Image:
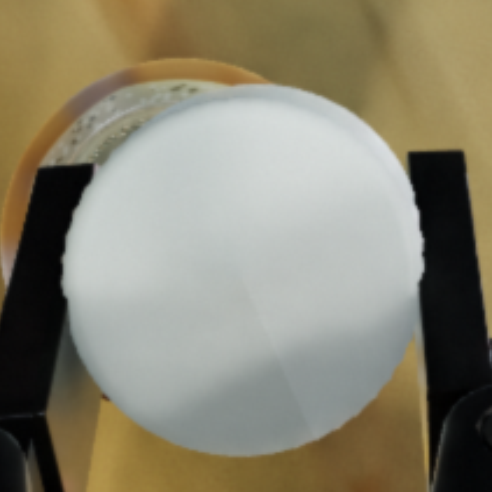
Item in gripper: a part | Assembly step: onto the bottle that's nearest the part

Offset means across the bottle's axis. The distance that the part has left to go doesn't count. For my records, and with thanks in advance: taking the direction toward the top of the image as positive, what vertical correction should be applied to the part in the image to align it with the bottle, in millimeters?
+6.4 mm

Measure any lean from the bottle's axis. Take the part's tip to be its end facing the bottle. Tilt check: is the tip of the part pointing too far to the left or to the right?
right

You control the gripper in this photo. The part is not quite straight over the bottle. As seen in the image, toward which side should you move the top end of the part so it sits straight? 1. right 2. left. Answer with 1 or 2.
1

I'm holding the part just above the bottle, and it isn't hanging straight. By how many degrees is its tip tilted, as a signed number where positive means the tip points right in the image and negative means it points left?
6°

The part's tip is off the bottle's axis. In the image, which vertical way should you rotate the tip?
Down

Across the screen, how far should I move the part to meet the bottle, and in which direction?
11.5 mm to the left

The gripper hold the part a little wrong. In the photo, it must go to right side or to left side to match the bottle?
Left side
